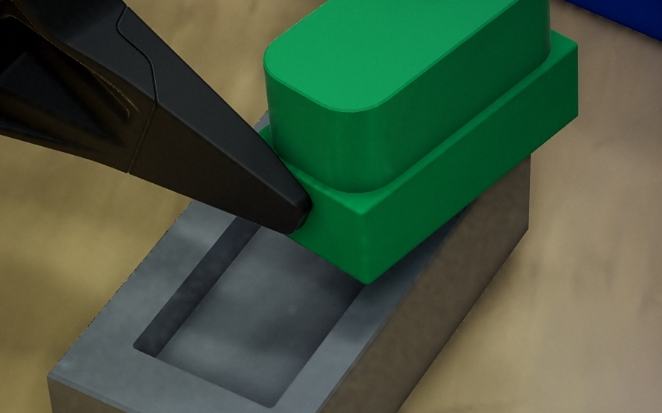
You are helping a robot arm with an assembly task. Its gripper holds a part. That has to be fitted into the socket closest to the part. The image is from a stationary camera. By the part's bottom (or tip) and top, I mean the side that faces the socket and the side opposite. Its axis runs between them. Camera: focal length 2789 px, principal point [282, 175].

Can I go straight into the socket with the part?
No. Swing the part's top 4 degrees toward the viewer, pivoting on its bottom. Turn it 13 degrees anticlockwise, as seen from its top. Move the part 26.9 mm to the left and 13.1 mm toward the viewer. Then guide it straight in.

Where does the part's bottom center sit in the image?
[417, 163]

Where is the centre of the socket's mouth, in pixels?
[285, 269]

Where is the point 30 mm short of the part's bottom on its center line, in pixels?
[410, 47]

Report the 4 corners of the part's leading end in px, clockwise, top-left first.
[249, 214], [462, 51], [580, 114], [367, 286]

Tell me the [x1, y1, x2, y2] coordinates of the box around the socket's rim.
[130, 140, 433, 409]

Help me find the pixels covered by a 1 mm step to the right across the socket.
5.0

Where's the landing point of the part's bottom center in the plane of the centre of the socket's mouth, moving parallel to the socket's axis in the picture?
[417, 215]

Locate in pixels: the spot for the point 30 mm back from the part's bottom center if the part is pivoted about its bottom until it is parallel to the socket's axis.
[415, 54]
